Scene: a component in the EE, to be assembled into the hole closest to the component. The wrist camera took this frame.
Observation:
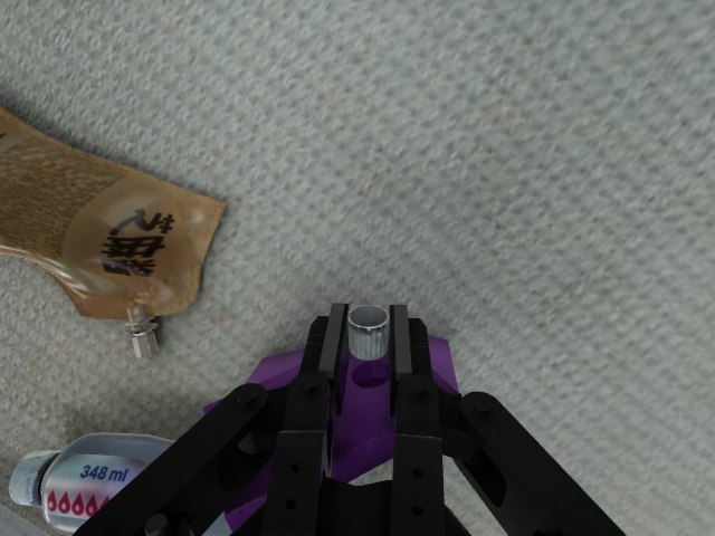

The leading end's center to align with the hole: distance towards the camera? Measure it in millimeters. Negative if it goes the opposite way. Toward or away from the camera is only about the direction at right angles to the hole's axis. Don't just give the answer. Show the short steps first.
Leading end at (368,349), hole at (371,373)
Gap along the axis ≈ 16.1 mm
Pushed straight in, it lands at (375,380)
Its miss has a component of 7.8 px towards the camera
Scale that way ≈ 1.62 px/mm
Offset = 7.8 / 1.62 = 4.8 mm
=> -4.8
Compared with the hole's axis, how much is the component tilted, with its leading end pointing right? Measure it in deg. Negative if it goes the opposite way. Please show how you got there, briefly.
Leading end at (368,349)
10 mm back along its center line: (368,328)
If it were straight, that would be at (364,328)
The difference has a component of 4.4 px right
At about 2.62 px/mm, that's 4.4 / 2.62 = 1.7 mm
Its rear end leans asin(1.7 / 10) = 10° that way, so its leading end points left
=> -10
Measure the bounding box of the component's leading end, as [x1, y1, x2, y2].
[349, 337, 388, 362]
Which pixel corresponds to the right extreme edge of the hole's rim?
(390,369)
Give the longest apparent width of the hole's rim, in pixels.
40
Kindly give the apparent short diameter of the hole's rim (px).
26
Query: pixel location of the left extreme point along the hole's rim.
(351,378)
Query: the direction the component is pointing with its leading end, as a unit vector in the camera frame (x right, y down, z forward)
[0.02, 0.88, 0.47]
